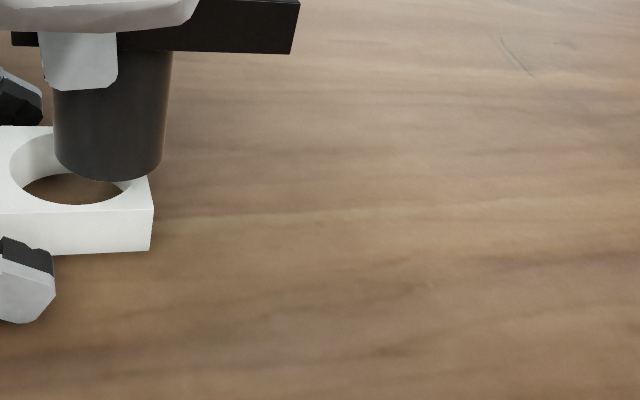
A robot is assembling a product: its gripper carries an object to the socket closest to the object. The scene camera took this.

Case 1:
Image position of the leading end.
(109, 149)
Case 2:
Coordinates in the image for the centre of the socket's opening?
(74, 165)
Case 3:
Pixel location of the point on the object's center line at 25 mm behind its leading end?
(112, 86)
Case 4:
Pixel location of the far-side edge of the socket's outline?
(77, 131)
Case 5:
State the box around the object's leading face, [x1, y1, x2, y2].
[53, 120, 163, 183]
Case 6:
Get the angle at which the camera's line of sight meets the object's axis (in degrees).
53.4°
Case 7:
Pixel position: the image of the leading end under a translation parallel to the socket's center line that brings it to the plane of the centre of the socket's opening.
(108, 167)
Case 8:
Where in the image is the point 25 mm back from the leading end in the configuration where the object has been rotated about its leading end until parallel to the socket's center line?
(113, 86)
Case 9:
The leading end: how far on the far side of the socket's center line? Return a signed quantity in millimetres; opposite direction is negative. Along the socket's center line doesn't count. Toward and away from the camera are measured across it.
0.3
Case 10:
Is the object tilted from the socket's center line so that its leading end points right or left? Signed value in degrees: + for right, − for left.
1.2
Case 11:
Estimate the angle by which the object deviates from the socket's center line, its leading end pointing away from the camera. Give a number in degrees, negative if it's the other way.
0.6
